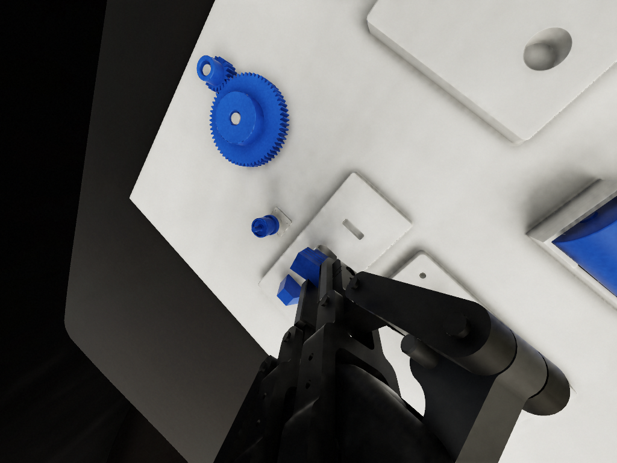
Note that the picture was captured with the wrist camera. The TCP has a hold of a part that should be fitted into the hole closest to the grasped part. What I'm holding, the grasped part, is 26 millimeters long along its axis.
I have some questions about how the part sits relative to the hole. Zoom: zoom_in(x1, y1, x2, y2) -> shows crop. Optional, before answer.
zoom_in(260, 210, 360, 310)
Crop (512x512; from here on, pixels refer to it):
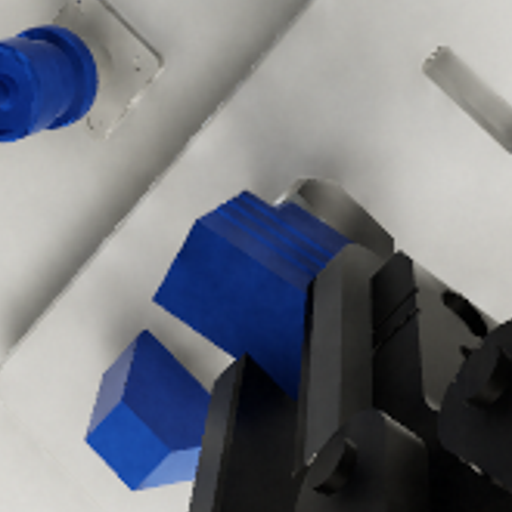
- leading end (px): (315, 250)
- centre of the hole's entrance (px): (339, 233)
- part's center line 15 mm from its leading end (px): (277, 283)
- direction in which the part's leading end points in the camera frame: [0.37, -0.17, 0.91]
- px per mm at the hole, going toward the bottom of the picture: 7.0
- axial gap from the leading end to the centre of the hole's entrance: 3 mm
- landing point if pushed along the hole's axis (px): (322, 244)
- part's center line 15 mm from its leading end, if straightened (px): (276, 283)
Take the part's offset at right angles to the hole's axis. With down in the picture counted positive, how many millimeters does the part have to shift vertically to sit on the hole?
-2 mm
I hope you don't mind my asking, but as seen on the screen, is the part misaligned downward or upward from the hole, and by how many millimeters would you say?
Downward, 2 mm
